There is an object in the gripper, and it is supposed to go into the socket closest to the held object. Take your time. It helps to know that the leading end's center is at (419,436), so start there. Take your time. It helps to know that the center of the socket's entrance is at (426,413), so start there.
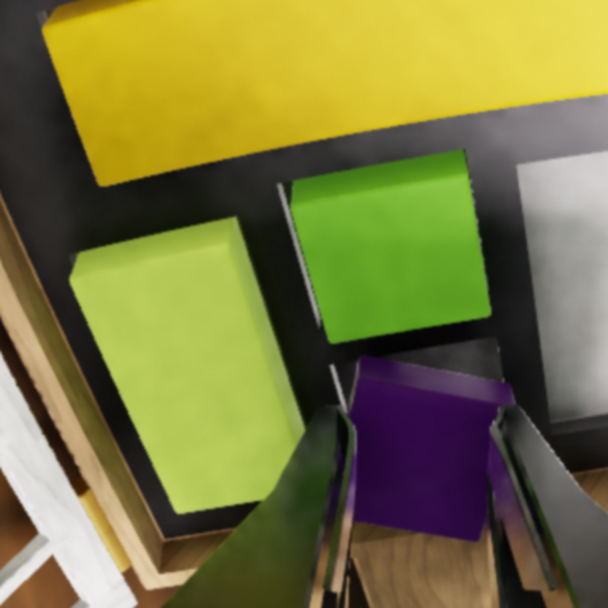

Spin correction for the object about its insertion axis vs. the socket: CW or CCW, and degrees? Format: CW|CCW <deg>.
CCW 23.0

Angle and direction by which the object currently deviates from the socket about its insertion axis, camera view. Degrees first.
23.0° clockwise

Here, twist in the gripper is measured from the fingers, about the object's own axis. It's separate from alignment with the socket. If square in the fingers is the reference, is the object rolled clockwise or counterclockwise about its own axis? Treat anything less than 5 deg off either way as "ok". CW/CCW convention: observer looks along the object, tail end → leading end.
Clockwise

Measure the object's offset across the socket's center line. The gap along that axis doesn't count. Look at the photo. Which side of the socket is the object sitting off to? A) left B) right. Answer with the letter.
A

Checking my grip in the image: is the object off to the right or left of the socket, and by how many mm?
Left, 2 mm

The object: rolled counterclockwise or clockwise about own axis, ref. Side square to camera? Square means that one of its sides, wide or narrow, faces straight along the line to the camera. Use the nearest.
Clockwise

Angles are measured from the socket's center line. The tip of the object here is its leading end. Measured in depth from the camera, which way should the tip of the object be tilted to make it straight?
Toward the camera
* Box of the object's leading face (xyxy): [331, 353, 511, 512]
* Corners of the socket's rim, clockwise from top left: (328,364), (497,335), (516,457), (364,482)
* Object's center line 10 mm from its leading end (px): (421,462)
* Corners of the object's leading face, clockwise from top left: (359,353), (511,382), (475,512), (331,487)
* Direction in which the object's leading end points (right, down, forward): [-0.04, -0.51, 0.86]
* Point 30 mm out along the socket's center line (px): (437,533)
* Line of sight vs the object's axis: 26.8 deg
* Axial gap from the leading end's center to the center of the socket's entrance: 0.6 cm
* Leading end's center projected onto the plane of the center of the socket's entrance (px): (417,414)
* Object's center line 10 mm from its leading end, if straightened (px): (422,474)
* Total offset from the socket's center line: 0.2 cm
